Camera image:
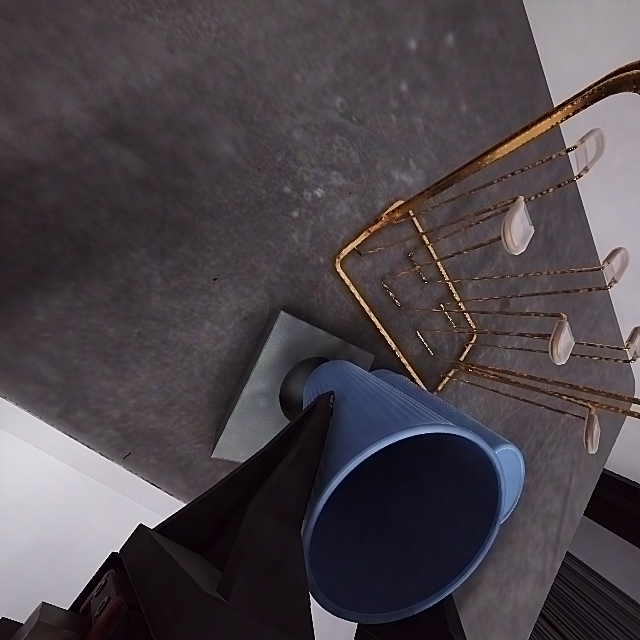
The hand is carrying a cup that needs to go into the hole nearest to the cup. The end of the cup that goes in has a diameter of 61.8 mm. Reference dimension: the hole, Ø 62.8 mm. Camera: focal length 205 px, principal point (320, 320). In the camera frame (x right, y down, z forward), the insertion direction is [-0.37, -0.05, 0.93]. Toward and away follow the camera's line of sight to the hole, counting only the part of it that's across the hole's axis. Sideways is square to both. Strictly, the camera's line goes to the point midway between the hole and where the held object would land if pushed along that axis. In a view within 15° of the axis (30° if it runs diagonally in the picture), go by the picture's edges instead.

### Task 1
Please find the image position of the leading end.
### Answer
(335, 390)

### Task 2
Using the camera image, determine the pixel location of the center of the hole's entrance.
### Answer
(315, 392)

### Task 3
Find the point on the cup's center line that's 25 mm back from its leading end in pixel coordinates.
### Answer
(344, 406)

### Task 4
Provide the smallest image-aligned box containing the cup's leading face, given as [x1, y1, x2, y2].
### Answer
[303, 359, 365, 420]

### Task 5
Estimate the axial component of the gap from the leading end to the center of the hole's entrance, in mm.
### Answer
7.9

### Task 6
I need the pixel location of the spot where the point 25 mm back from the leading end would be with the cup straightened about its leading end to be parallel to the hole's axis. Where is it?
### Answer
(349, 402)

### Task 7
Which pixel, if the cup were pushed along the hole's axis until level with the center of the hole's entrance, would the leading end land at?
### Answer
(331, 387)

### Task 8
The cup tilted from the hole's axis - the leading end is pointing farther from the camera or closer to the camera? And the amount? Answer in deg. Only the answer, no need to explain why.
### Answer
3° farther

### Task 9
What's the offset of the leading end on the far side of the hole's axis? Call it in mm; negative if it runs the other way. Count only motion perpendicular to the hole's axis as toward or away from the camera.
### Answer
9.7

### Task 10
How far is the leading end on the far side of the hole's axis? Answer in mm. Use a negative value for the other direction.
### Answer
9.7

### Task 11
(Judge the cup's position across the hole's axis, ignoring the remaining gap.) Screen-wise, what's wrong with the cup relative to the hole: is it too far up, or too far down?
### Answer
It's too far up on the screen.

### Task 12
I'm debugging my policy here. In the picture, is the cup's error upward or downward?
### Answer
Upward

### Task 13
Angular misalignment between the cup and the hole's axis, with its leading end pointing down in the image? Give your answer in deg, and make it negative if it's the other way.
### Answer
-11
